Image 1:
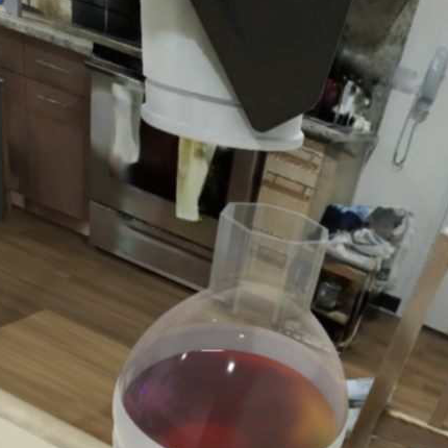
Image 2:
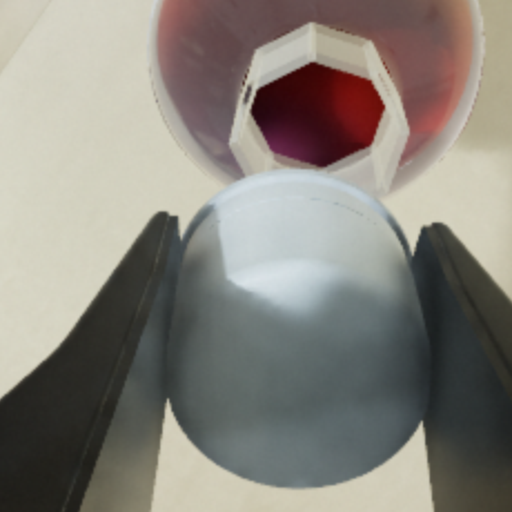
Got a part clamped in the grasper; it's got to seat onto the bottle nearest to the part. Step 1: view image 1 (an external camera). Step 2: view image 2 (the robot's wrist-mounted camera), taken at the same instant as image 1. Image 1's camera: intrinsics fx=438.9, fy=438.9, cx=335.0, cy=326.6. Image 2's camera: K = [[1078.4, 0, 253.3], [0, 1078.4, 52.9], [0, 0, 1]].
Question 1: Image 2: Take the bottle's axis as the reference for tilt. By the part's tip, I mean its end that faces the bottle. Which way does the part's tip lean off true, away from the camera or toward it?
Toward

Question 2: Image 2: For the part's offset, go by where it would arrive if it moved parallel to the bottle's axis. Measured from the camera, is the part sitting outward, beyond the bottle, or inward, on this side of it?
Outward

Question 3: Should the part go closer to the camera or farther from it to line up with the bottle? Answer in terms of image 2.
Closer

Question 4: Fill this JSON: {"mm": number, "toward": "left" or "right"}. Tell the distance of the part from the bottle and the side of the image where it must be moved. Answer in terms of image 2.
{"mm": 3.4, "toward": "right"}

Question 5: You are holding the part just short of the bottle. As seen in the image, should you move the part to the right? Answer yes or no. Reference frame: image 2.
Yes

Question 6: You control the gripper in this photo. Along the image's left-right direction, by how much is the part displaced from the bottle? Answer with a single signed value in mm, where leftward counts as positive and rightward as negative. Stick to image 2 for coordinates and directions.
+3.4 mm
